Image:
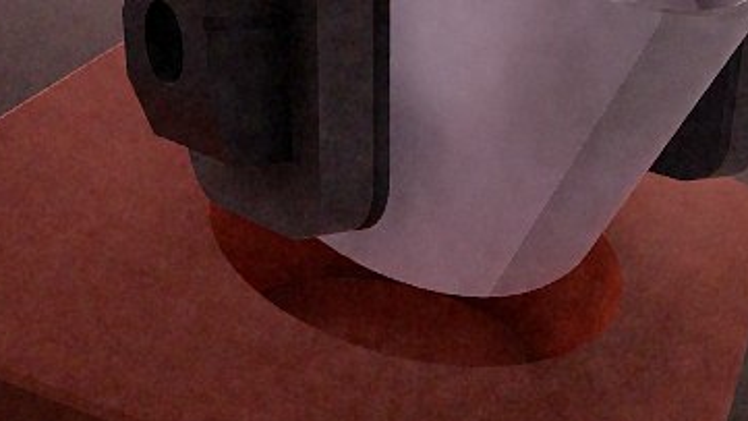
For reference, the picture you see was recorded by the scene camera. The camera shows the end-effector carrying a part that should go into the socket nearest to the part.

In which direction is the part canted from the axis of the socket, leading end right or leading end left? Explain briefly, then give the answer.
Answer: Leading end at (423, 159)
10 mm back along its center line: (456, 83)
If it were straight, that would be at (442, 70)
The difference has a component of 17.0 px right
At about 10.17 px/mm, that's 17.0 / 10.17 = 1.7 mm
Its rear end leans asin(1.7 / 10) = 10° that way, so its leading end points left
Answer: left
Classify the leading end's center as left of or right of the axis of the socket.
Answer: left
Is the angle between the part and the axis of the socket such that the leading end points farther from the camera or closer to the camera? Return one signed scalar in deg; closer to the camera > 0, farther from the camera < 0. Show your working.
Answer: If it were straight, the part would be seen about 62° from end-on
It's seen about 54° from end-on
Its rear end leans 62 - 54 = 8° closer to the camera, so its leading end points farther from the camera
Answer: -8
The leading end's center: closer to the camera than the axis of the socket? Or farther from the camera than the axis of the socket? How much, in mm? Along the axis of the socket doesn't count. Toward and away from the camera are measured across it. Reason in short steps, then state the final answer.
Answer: Leading end at (423, 159), socket at (424, 237)
Gap along the axis ≈ 7.1 mm
Pushed straight in, it lands at (410, 217)
Its miss has a component of 15.4 px farther from the camera
Scale that way ≈ 4.77 px/mm
Offset = 15.4 / 4.77 = 3.2 mm
Answer: 3.2 mm farther
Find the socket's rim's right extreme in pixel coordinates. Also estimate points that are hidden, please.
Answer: (625, 285)
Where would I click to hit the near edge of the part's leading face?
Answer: (389, 282)
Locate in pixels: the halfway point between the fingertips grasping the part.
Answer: (497, 128)
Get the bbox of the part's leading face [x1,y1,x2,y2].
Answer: [233, 33, 593, 301]
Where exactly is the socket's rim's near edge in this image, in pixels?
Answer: (398, 357)
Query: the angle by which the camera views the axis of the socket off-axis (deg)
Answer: 59
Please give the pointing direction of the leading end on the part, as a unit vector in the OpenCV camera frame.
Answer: [-0.41, 0.60, 0.69]
